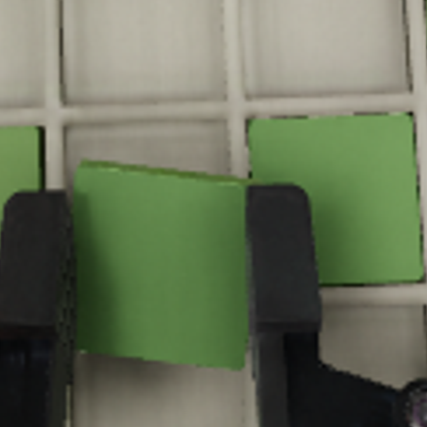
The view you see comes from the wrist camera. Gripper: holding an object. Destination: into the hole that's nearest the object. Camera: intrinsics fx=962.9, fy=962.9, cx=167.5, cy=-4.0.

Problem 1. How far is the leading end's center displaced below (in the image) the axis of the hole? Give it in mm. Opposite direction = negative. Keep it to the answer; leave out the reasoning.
5.3
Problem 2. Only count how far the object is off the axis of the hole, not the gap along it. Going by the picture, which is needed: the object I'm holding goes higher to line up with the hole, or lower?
higher
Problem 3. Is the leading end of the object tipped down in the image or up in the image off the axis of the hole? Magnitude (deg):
Unclear from this view: somewhere between 36° up and 2° up. A closer look or another angle would help.
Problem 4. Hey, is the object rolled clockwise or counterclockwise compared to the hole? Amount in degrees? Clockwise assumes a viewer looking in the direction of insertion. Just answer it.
Clockwise, 9°
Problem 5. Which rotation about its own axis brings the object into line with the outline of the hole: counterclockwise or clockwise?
Counterclockwise
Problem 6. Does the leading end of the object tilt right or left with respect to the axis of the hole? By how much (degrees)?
Hard to tell from this view: probably between 26° left and 8° right. I'd look again from closer, or from another side.
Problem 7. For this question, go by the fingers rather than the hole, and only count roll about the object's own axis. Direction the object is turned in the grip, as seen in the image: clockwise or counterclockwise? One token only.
clockwise
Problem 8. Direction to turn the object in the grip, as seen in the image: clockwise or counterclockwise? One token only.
counterclockwise
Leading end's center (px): (161, 259)
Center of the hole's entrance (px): (148, 206)
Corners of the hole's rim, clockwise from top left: (61, 124), (229, 117), (237, 291), (66, 296)
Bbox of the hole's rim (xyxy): [61, 117, 237, 296]
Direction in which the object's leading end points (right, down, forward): [0.03, -0.09, 1.00]
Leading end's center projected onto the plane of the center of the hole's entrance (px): (167, 241)
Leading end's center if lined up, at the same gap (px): (139, 220)
